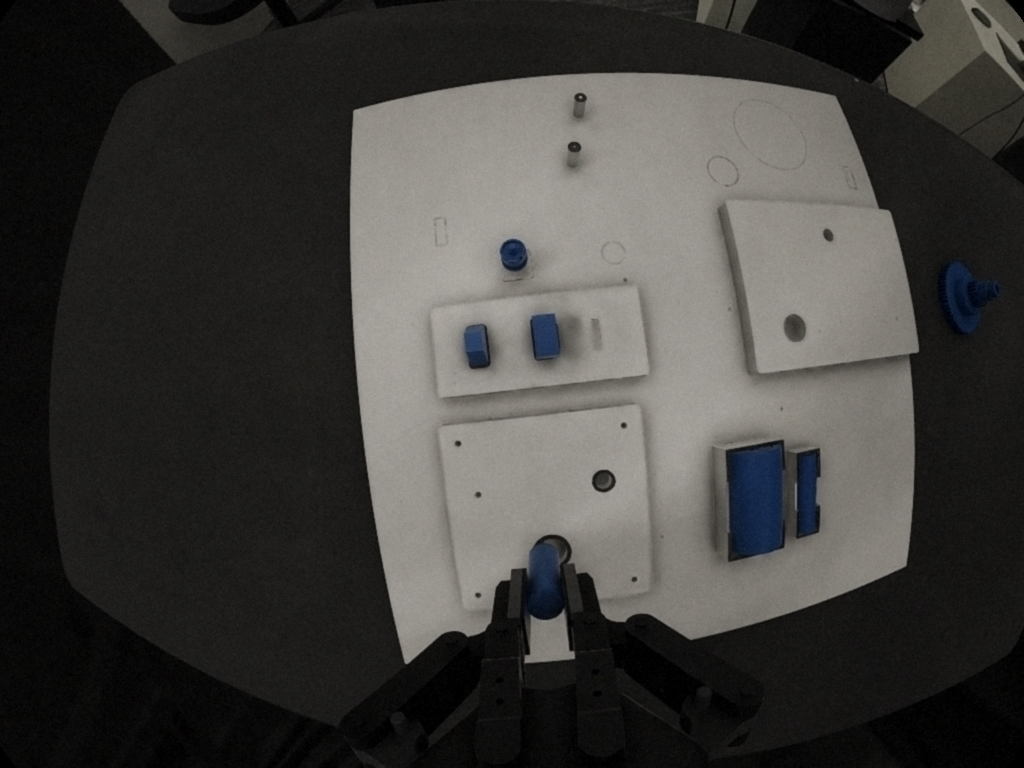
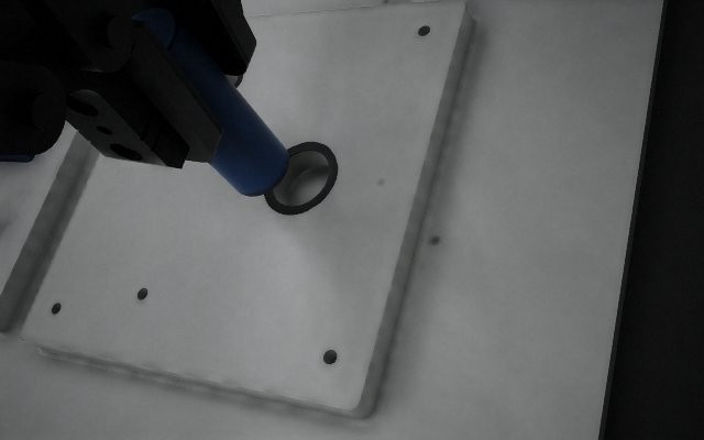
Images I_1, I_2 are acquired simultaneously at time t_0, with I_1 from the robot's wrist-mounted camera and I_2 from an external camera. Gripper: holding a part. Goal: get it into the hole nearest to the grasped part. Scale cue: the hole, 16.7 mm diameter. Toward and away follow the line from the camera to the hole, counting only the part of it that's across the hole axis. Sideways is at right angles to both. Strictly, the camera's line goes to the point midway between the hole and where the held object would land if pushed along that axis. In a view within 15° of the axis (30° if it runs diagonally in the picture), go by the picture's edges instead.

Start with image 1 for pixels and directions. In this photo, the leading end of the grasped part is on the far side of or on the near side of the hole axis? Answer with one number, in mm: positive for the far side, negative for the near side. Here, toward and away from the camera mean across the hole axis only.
-2.9
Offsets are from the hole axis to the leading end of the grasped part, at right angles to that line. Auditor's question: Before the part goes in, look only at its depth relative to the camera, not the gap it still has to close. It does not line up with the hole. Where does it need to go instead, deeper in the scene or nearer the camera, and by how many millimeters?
Deeper in the scene, 2.9 mm
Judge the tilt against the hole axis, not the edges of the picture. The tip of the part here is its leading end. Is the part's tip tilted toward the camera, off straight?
Yes.
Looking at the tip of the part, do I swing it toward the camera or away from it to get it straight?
Away
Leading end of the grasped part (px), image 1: (543, 556)
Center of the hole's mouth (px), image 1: (552, 552)
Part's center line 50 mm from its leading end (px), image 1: (546, 604)
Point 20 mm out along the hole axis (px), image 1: (553, 566)
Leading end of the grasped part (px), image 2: (260, 168)
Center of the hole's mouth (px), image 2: (300, 177)
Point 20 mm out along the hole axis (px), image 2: (260, 136)
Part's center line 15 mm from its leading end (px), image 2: (231, 136)
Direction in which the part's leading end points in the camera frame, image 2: [0.35, 0.44, 0.82]
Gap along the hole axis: 12.3 mm
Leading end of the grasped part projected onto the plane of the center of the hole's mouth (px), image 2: (285, 192)
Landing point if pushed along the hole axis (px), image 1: (543, 548)
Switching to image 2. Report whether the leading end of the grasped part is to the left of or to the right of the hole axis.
Left
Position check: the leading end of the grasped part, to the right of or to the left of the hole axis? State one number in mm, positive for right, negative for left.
-5.5
